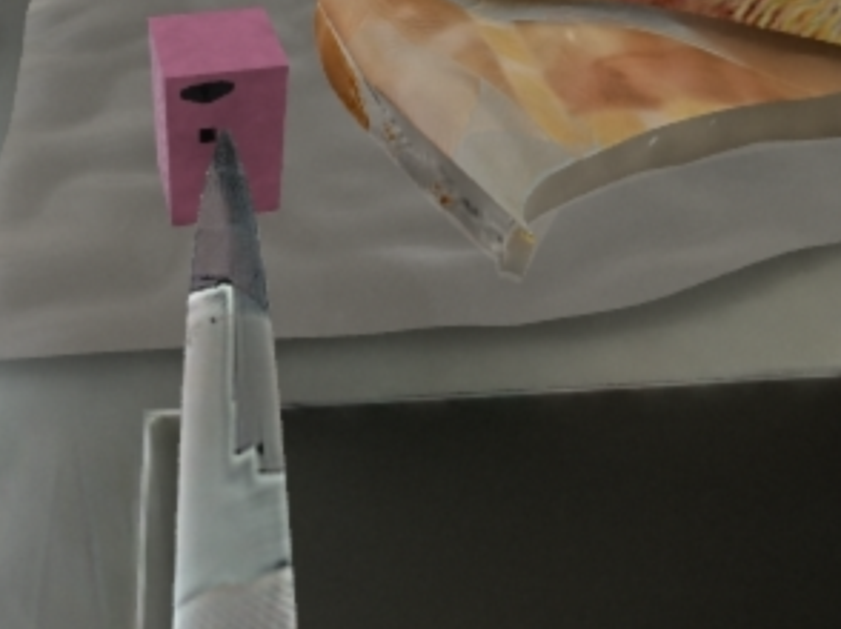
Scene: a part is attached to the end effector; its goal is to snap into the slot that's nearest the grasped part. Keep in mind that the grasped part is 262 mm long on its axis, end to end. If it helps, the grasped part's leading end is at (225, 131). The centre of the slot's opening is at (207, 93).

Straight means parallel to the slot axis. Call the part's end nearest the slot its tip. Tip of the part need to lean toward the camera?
Yes

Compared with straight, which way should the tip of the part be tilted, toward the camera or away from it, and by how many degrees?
Toward the camera, 6.3°

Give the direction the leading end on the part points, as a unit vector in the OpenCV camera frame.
[-0.04, -0.64, 0.76]

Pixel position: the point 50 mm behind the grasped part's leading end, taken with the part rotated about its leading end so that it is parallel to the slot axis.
(268, 263)

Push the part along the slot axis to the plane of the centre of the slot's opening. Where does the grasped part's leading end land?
(212, 92)

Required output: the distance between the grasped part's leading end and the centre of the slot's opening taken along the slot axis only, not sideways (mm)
18.5 mm

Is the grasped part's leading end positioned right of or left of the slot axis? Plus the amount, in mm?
right, 1.5 mm

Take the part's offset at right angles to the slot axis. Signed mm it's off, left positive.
-1.5 mm

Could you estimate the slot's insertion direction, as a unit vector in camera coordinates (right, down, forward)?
[-0.22, -0.68, 0.70]

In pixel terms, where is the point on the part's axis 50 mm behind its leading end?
(227, 257)

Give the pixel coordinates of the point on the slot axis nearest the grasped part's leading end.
(219, 132)

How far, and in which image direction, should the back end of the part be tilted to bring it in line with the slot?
9.5° to the right

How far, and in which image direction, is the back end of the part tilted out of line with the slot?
9.5° to the left
